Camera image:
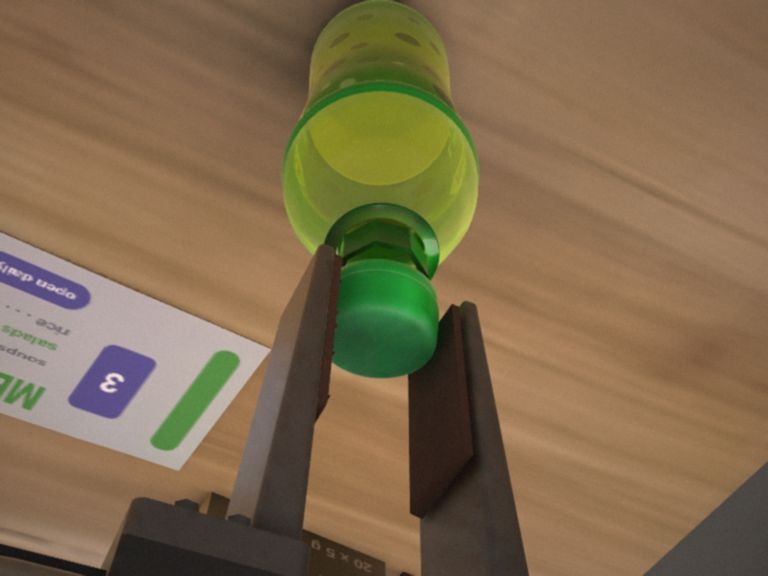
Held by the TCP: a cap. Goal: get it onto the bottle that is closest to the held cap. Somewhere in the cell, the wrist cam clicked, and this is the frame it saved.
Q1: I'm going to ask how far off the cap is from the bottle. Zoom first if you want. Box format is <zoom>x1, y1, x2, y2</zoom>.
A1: <zoom>290, 210, 450, 370</zoom>
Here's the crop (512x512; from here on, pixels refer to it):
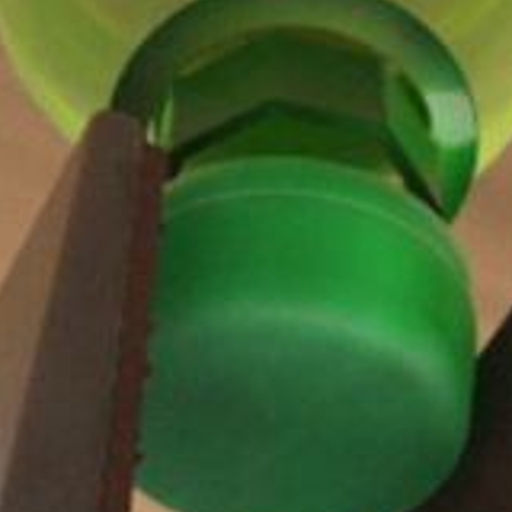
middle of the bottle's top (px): (291, 230)
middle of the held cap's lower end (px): (290, 285)
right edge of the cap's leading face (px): (472, 294)
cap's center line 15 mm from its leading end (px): (276, 430)
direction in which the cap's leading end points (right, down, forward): [0.07, -0.72, 0.69]
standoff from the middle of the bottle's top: 5.3 mm
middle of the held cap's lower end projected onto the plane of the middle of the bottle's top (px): (289, 249)
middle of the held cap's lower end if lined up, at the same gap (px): (292, 265)

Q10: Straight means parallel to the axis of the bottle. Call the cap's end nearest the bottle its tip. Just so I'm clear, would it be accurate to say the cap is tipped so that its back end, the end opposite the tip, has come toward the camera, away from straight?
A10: No

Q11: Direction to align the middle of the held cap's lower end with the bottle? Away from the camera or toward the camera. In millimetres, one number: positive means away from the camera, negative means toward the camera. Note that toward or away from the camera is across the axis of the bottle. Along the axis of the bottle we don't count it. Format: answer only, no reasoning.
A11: -1.9

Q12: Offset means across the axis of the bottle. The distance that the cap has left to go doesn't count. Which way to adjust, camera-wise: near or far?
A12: Near.

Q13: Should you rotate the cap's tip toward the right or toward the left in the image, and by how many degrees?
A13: Toward the left, 4°

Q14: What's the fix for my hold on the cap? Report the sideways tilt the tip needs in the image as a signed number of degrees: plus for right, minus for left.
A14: -4°
